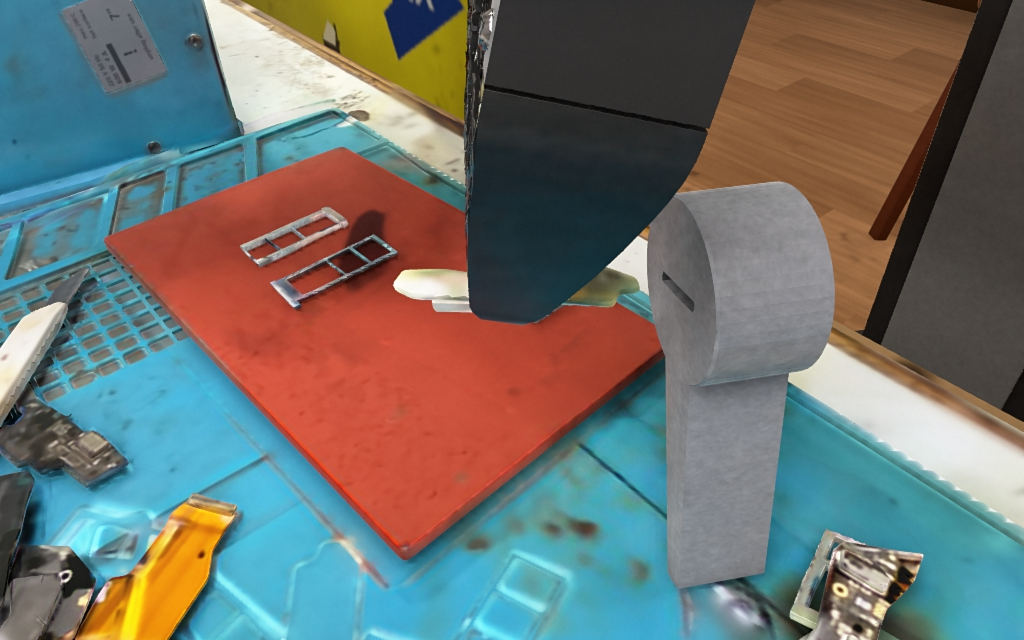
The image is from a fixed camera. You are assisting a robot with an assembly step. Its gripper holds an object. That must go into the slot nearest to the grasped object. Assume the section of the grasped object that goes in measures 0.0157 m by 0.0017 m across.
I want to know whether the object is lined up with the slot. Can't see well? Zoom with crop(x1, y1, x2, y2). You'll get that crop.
crop(380, 30, 800, 450)
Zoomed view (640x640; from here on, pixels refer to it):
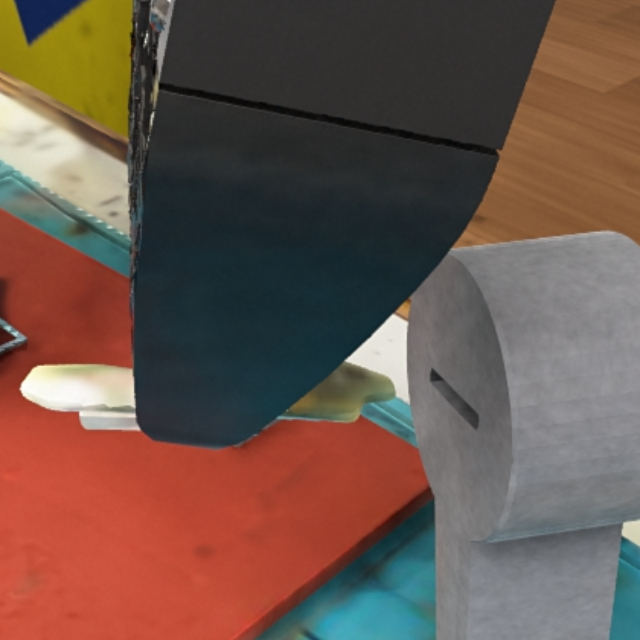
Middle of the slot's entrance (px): [453, 398]
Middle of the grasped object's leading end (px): [394, 386]
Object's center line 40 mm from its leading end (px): [69, 396]
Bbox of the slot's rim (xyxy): [429, 368, 479, 429]
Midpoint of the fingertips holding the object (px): [180, 399]
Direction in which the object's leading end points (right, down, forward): [0.98, -0.04, 0.19]
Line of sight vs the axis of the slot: 71 degrees
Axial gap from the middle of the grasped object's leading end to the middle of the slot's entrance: 6.0 mm
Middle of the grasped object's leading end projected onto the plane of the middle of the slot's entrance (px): [440, 380]

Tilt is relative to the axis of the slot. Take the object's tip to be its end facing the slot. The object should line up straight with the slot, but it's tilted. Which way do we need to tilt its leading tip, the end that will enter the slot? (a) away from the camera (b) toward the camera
b

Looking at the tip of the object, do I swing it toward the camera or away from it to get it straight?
Toward

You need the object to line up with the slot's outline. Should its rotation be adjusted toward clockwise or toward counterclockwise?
It should be adjusted toward counterclockwise.

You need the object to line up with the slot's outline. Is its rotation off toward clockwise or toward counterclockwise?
It's off toward clockwise.

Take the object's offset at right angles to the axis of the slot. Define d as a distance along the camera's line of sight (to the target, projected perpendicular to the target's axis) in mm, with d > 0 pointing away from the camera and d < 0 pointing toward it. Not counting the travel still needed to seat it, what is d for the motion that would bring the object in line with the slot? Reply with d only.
-3.7

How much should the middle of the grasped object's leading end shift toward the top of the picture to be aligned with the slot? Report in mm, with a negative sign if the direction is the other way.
-2.4

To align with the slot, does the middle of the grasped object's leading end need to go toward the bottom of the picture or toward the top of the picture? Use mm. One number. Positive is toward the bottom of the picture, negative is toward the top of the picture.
2.4

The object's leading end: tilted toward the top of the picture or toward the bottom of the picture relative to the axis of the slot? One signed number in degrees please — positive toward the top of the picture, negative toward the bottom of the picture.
-5
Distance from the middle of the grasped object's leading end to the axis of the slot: 4.4 mm
